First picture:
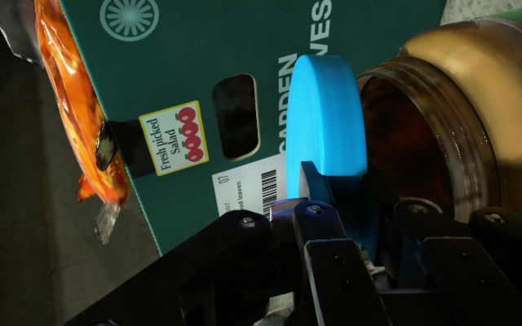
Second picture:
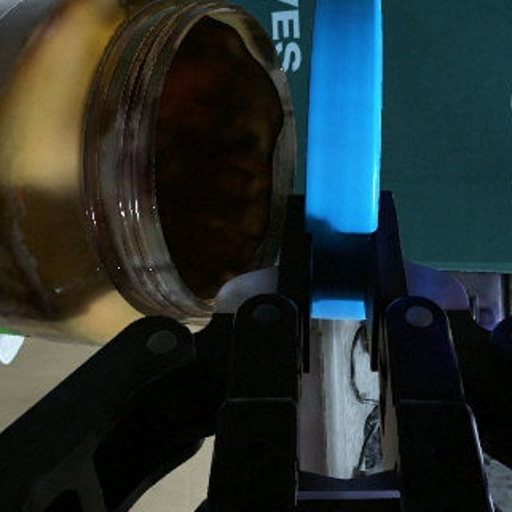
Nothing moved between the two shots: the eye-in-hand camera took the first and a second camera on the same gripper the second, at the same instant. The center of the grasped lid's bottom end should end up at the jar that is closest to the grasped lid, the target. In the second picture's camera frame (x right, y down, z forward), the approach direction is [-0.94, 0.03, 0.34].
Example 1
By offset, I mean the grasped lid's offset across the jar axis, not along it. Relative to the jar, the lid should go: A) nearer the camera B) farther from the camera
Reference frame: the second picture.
A
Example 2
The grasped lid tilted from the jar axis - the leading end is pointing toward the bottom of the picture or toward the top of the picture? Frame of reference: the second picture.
up
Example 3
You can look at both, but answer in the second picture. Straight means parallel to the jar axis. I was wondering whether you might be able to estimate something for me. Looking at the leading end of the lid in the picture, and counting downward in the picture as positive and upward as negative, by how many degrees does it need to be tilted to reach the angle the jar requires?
+3°
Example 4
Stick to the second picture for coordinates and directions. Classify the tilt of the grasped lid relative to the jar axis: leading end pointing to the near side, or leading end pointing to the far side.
near side
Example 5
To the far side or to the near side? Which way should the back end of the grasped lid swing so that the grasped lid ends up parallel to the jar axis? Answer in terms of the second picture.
near side
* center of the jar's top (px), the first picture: [387, 169]
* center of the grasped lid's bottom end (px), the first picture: [335, 167]
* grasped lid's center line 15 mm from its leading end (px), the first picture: [301, 167]
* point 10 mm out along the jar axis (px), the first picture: [366, 176]
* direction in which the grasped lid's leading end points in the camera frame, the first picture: [1.00, -0.02, 0.07]
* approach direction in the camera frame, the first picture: [0.93, -0.30, 0.21]
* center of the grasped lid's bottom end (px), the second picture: [315, 145]
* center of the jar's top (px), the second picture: [238, 154]
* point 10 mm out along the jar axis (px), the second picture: [271, 153]
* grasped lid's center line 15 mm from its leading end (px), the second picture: [368, 146]
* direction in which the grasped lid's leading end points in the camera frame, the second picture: [-1.00, -0.03, 0.03]
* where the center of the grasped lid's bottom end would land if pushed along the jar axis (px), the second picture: [255, 146]
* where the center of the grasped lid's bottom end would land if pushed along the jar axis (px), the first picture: [374, 154]
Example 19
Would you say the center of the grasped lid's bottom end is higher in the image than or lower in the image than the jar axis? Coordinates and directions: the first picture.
higher
